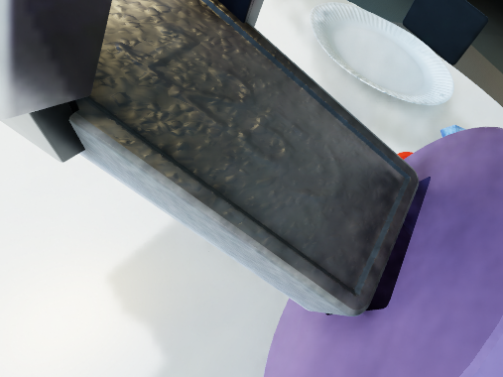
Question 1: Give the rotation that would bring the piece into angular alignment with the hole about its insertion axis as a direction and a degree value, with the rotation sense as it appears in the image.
anticlockwise 8 deg
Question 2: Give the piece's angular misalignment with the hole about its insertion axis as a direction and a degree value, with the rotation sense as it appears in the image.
clockwise 8 deg
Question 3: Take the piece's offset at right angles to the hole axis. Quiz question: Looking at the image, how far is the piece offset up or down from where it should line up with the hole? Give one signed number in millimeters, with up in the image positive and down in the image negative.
-3.1 mm
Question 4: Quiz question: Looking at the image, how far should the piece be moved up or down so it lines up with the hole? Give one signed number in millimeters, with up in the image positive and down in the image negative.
+3.1 mm
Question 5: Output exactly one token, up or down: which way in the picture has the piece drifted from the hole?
down
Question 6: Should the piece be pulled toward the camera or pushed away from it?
pushed
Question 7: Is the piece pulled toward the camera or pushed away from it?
pulled
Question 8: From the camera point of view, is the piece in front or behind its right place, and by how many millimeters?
In front, 2.0 mm
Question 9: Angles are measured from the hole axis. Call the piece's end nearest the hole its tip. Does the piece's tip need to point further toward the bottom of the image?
Yes
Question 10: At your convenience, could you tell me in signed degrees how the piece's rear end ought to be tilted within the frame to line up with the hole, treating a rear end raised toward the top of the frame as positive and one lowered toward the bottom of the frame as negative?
+4°
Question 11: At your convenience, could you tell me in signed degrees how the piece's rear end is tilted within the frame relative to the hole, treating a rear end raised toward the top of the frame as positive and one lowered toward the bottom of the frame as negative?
-4°
